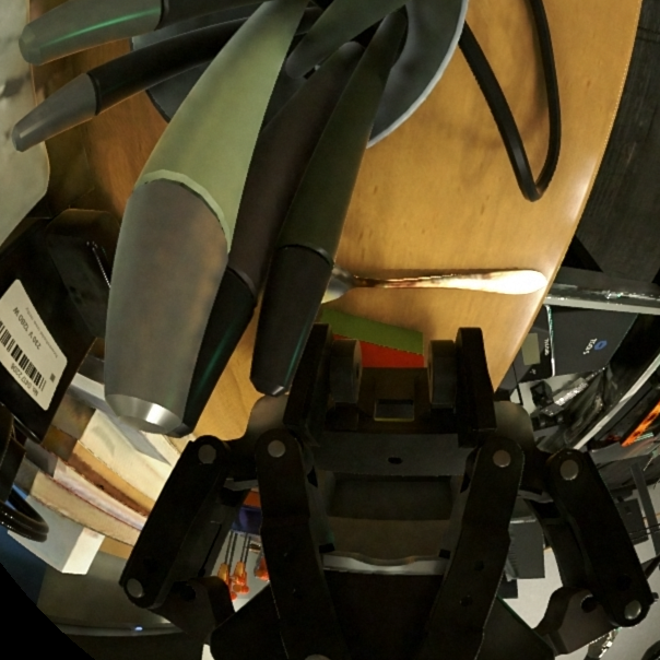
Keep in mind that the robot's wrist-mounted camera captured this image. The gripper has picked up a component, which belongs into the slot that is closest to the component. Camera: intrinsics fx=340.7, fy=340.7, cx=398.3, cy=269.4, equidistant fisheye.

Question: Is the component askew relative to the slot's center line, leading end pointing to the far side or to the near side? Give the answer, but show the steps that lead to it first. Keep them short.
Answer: If it were straight, the component would be seen about 26° from end-on
It's seen about 34° from end-on
Its tail end leans 34 - 26 = 8° to the far side, so its leading end points to the near side
Final answer: near side
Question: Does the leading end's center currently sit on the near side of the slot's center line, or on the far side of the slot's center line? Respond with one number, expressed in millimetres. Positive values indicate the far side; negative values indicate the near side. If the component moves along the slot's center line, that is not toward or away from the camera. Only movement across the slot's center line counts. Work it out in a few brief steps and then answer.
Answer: Leading end at (395, 443), slot at (391, 492)
Gap along the axis ≈ 58.1 mm
Pushed straight in, it lands at (397, 484)
Its miss has a component of 7.2 px to the far side
Scale that way ≈ 1.56 px/mm
Offset = 7.2 / 1.56 = 4.6 mm
Final answer: 4.6
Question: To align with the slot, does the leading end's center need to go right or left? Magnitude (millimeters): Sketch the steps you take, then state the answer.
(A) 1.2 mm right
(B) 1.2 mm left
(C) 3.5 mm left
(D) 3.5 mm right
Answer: Leading end at (395, 443), slot at (391, 492)
Gap along the axis ≈ 58.1 mm
Pushed straight in, it lands at (397, 484)
Its miss has a component of 6.2 px right
Scale that way ≈ 1.76 px/mm
Offset = 6.2 / 1.76 = 3.5 mm
Final answer: C
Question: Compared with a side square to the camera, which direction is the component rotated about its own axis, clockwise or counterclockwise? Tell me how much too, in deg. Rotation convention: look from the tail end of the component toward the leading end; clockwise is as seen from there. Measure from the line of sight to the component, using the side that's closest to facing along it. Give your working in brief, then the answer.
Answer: Across its leading end, its midline runs from (309, 439) to (482, 440)
Square to the camera, that would run from (309, 442) to (482, 437)
So it's rolled about 3° clockwise
Final answer: clockwise, 3°
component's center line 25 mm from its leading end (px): (394, 407)
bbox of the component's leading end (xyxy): [302, 410, 489, 473]
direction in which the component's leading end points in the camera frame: [0.01, 0.90, 0.45]
